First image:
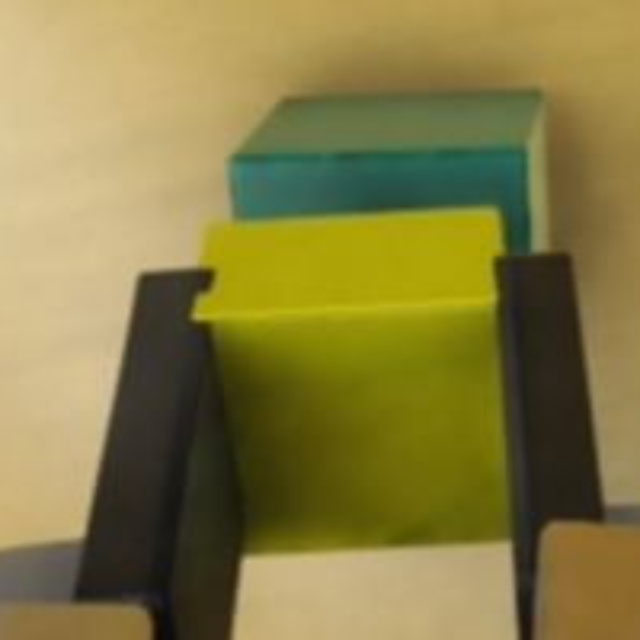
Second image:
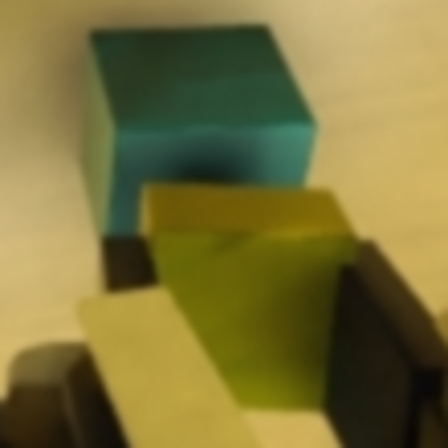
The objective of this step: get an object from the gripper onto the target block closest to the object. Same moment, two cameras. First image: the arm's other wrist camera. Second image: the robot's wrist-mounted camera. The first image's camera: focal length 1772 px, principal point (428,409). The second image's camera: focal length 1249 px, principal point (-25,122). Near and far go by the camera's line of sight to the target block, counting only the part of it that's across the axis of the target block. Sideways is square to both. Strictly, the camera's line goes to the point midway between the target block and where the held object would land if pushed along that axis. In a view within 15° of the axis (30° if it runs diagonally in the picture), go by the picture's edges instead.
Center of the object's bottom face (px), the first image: (363,335)
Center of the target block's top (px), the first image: (384,289)
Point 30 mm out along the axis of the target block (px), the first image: (333,404)
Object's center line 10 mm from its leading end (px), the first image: (362,402)
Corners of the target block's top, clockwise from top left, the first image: (223,155), (528,146), (539,417), (252,421)
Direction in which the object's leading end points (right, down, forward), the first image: [-0.02, -0.61, 0.79]
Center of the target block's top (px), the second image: (207,202)
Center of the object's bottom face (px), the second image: (229,270)
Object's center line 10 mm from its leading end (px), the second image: (240,306)
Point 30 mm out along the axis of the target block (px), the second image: (259,353)
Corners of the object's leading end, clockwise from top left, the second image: (142,181), (333,187), (311,355), (130,348)
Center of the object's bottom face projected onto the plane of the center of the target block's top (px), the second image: (206,204)
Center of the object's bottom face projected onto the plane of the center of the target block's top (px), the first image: (384,285)
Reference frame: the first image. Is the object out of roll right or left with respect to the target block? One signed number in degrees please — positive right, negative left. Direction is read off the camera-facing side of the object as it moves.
1
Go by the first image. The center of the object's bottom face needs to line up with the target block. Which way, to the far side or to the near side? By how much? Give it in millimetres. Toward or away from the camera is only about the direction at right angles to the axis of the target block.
Far side, 0.3 mm
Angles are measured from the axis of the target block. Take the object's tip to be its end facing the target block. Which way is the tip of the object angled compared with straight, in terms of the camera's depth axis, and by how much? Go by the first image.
Toward the camera, 11°
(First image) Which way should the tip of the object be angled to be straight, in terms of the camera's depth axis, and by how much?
Away from the camera, 11°
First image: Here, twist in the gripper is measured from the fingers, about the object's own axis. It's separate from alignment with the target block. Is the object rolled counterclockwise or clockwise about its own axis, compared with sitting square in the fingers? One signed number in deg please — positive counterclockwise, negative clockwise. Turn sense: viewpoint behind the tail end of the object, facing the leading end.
-1
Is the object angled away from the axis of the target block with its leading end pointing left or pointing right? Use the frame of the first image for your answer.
Left
